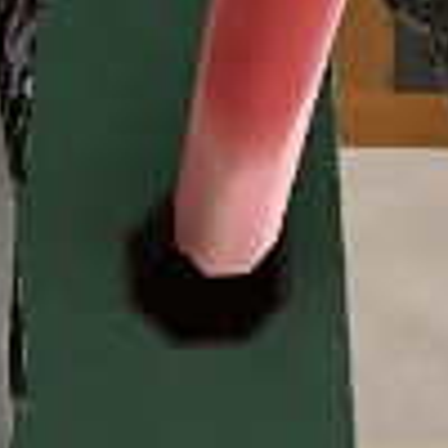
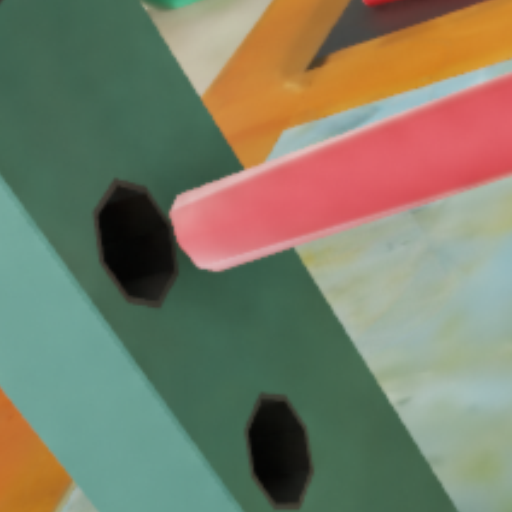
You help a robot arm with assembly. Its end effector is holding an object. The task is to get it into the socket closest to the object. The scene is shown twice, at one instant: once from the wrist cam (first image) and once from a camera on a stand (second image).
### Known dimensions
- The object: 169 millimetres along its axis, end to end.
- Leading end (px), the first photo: x=225, y=223
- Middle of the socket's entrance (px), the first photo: x=206, y=266
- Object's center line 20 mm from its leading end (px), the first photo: x=228, y=141
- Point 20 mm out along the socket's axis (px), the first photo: x=208, y=165
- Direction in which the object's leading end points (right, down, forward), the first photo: [-0.05, 0.51, 0.86]
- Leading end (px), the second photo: x=194, y=234
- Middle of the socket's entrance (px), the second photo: x=137, y=243
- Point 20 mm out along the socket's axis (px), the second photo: x=281, y=204
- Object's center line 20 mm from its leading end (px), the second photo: x=338, y=178
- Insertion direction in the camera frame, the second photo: [-0.84, 0.22, 0.50]
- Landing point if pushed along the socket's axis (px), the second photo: x=132, y=251
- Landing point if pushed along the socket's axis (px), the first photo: x=224, y=266
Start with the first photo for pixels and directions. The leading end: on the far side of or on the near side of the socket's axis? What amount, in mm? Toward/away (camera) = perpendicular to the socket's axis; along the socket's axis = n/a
0.0 mm
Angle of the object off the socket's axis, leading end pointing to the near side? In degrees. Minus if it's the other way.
-6
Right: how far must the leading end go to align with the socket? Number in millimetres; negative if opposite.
-1.5
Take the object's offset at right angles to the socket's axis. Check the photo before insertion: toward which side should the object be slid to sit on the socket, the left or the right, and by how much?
The left, 1.5 mm
